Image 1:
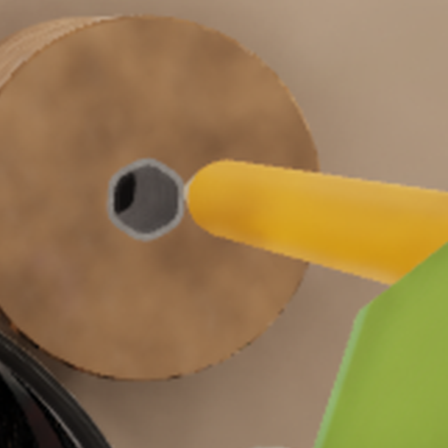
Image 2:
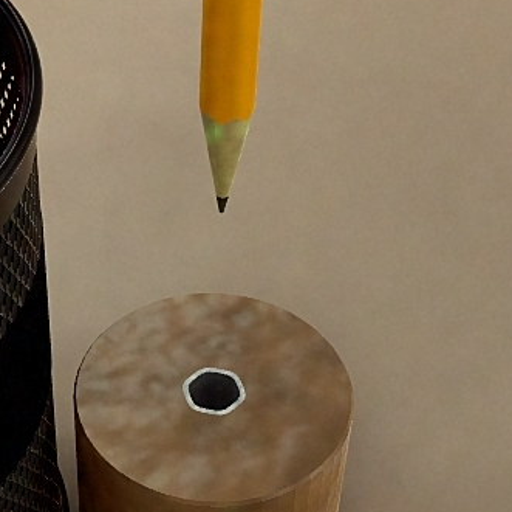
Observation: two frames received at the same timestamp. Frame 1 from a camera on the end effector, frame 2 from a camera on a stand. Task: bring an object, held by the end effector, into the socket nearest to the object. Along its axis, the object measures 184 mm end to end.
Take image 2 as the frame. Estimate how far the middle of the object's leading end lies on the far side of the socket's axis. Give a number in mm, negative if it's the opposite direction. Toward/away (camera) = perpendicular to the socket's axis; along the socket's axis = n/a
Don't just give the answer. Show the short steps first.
Image 2: leading end at (221, 212), socket at (214, 390)
Image 1: leading end at (184, 190), socket at (146, 199)
Let g be the gap along the axis, d the offset away from image 2's camera, and s the offset to the right in image 2
s ≈ -0.2 mm
In image 2 it looks 24.9 mm out along the axis: 0.66 g + 0.75 d = 24.9
In image 1 it looks 3.6 mm out along the axis: 0.21 g - 0.81 d + 0.55 s = 3.6
Solving: g = 33.2 mm, d = 4.0 mm
Final answer: +4.0
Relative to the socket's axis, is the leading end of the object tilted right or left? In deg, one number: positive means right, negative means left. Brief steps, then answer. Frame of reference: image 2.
Leading end at (221, 212)
30 mm back along its center line: (230, 30)
If it were straight, that would be at (230, 33)
The difference has a component of 0.2 px right
At about 7.98 px/mm, that's 0.2 / 7.98 = 0.0 mm
Its tail end leans asin(0.0 / 30) = 0° that way
Final answer: 0
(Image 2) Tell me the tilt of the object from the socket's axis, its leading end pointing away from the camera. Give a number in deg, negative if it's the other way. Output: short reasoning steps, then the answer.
Leading end at (221, 212)
30 mm back along its center line: (230, 30)
If it were straight, that would be at (230, 33)
The difference has a component of 2.9 px farther from the camera
At about 4.72 px/mm, that's 2.9 / 4.72 = 0.6 mm
Its tail end leans asin(0.6 / 30) = 1° that way, so its leading end points closer to the camera
Final answer: -1
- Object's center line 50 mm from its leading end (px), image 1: (307, 215)
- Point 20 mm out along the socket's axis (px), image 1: (183, 211)
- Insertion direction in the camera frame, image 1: [-0.21, -0.05, 0.98]
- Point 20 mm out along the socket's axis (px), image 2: (218, 299)
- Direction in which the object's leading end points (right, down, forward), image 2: [-0.03, 0.70, 0.71]
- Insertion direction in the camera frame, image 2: [-0.03, 0.68, 0.73]
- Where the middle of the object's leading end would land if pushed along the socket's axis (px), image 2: (213, 370)
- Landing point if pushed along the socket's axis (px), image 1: (123, 173)
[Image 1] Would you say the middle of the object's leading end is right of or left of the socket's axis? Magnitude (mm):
Left, 2.8 mm
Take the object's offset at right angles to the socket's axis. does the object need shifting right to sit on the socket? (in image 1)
yes
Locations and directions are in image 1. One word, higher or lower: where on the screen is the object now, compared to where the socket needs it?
higher
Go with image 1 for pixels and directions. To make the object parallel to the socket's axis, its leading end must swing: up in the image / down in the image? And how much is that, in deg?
Up, 1°
